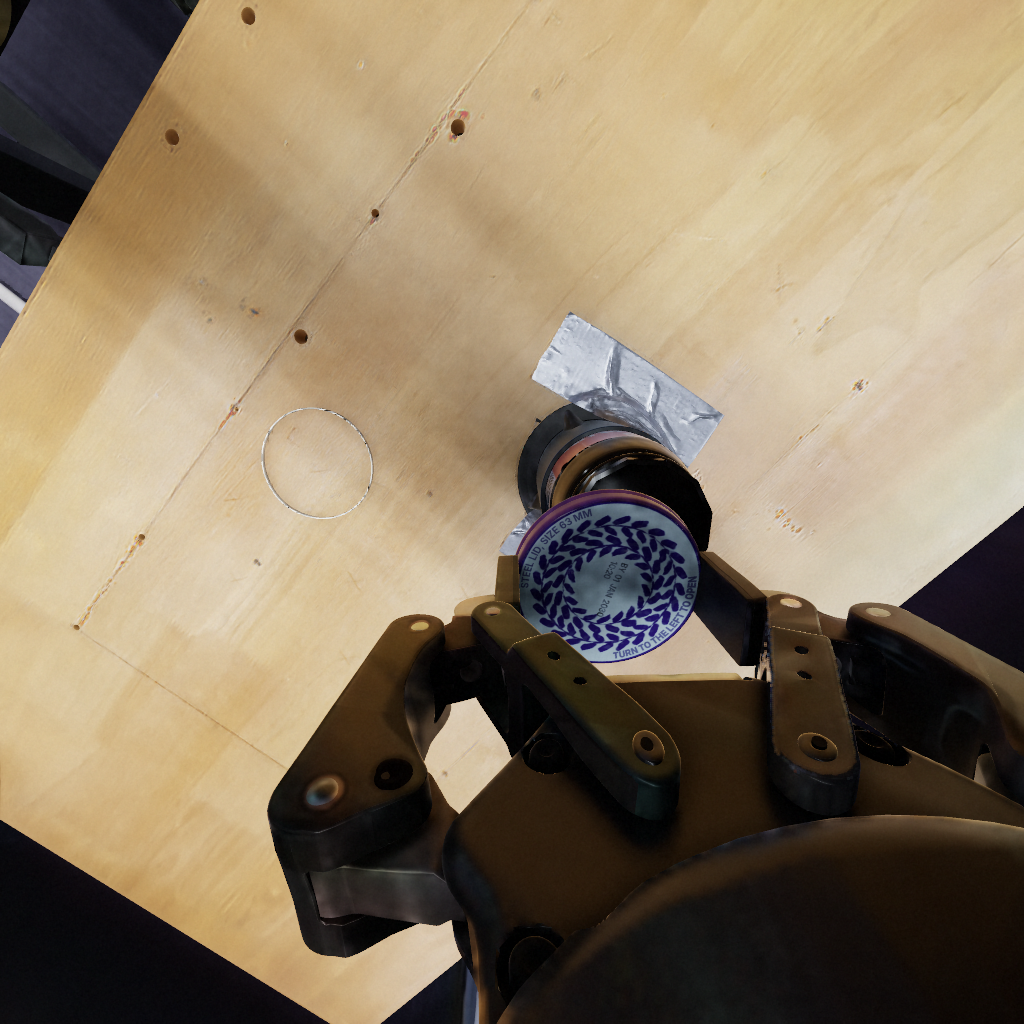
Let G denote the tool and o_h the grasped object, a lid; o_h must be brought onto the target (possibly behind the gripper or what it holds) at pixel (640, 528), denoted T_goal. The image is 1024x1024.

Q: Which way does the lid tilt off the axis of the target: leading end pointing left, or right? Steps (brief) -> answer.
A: Leading end at [604, 576]
10 mm back along its center line: [609, 590]
If it were straight, that would be at [608, 587]
The difference has a component of 1.2 px right
At about 2.94 px/mm, that's 1.2 / 2.94 = 0.4 mm
Its rear end leans asin(0.4 / 10) = 2° that way, so its leading end points left
Answer: Left

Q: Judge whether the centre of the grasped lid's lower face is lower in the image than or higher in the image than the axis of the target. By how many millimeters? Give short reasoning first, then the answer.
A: Leading end at [604, 576], target at [640, 528]
Gap along the axis ≈ 29.1 mm
Pushed straight on, it lands at [592, 550]
Its miss has a component of 21.8 px down in the image
Scale that way ≈ 2.27 px/mm
Offset = 21.8 / 2.27 = 9.6 mm
Answer: 9.6 mm lower

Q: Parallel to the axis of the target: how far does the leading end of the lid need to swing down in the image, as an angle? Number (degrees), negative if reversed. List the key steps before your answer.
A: Leading end at [604, 576]
10 mm back along its center line: [609, 590]
If it were straight, that would be at [608, 587]
The difference has a component of 3.3 px down in the image
At about 2.72 px/mm, that's 3.3 / 2.72 = 1.2 mm
Its rear end leans asin(1.2 / 10) = 7° that way, so its leading end points up in the image
Answer: 7

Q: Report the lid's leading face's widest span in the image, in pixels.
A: 187

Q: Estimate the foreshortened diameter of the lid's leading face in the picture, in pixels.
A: 161

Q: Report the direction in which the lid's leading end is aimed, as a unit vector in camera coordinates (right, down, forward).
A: [-0.01, -0.36, 0.93]

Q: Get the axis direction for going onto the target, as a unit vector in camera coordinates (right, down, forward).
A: [0.03, -0.25, 0.97]

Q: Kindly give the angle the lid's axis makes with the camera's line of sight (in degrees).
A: 31

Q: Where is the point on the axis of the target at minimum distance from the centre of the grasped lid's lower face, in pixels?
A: [660, 551]
